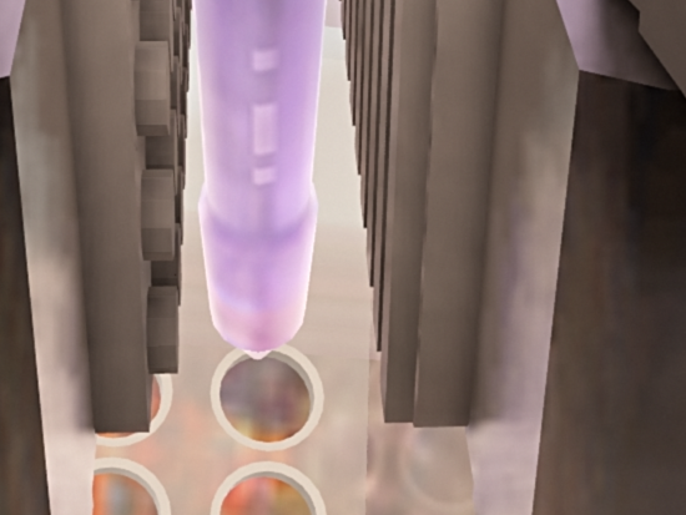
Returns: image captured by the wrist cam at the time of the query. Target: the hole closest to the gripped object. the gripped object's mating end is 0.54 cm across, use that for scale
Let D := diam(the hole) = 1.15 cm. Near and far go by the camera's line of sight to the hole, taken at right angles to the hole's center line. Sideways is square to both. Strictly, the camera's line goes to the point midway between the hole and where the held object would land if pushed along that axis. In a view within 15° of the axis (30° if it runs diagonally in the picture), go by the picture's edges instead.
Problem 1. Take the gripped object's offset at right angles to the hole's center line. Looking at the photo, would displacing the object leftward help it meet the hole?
No
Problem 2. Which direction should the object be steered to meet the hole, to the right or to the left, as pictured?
It should be steered to the right.
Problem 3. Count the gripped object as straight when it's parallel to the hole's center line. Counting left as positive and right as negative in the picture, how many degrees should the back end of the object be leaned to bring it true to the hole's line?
-8°
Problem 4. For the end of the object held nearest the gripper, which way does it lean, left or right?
left
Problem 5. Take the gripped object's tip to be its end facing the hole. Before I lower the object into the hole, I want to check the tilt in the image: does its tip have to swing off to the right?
No
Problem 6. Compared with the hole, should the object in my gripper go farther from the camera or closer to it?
It should go closer to the camera.
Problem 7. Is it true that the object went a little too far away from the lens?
Yes
